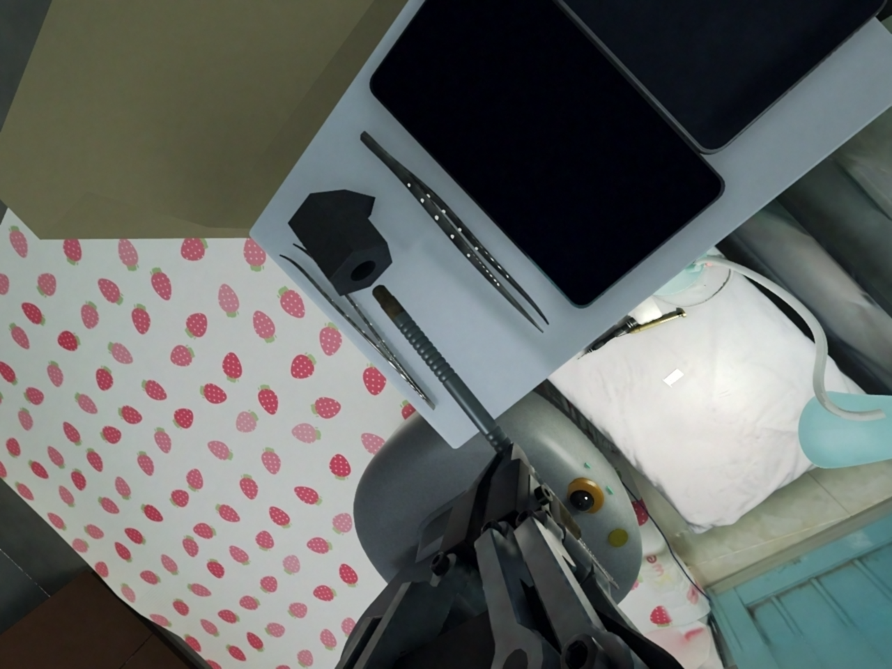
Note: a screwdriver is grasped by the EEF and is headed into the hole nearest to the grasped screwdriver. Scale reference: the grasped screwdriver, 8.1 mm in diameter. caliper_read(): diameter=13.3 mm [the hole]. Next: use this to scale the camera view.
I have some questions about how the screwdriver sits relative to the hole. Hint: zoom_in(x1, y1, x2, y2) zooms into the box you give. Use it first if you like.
zoom_in(320, 220, 430, 330)
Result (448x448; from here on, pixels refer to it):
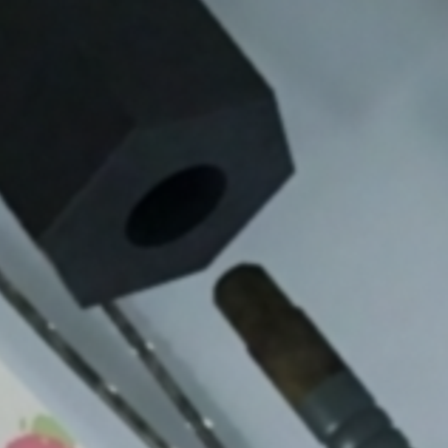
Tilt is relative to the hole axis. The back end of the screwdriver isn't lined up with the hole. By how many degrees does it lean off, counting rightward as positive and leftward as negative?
+1.5°
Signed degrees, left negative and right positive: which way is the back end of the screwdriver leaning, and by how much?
+1.5°
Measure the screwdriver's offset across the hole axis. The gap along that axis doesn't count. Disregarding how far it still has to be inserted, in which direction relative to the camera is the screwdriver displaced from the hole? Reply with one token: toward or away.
away
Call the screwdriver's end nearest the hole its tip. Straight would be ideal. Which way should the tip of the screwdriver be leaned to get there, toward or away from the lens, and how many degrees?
Away from the lens, 3.6°
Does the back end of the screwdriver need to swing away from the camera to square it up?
No
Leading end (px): (232, 277)
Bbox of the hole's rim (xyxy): [125, 164, 226, 247]
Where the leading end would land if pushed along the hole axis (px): (197, 231)
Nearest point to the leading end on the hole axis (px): (212, 254)
